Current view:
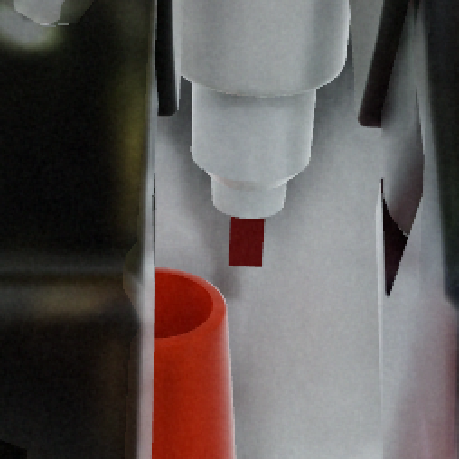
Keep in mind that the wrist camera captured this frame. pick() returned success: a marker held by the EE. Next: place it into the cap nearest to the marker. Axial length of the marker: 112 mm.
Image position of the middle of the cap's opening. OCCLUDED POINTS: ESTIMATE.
[150, 304]

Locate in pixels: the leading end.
[245, 258]

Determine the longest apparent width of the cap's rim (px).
125

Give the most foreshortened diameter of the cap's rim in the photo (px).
66

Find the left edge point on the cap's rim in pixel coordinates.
[87, 302]

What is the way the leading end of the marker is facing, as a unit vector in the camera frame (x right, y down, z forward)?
[-0.04, 0.92, 0.39]

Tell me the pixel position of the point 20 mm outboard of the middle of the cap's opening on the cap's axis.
[152, 114]

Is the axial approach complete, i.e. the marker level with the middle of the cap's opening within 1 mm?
no

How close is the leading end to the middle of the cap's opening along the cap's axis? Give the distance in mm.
4 mm

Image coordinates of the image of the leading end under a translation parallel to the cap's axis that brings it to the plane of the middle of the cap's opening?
[243, 296]

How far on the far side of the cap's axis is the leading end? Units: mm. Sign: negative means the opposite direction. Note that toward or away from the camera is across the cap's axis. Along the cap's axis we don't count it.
2

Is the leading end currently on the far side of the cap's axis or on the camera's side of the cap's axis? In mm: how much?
2 mm to the far side

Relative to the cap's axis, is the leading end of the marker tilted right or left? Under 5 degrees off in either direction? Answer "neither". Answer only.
neither

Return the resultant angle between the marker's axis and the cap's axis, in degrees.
1
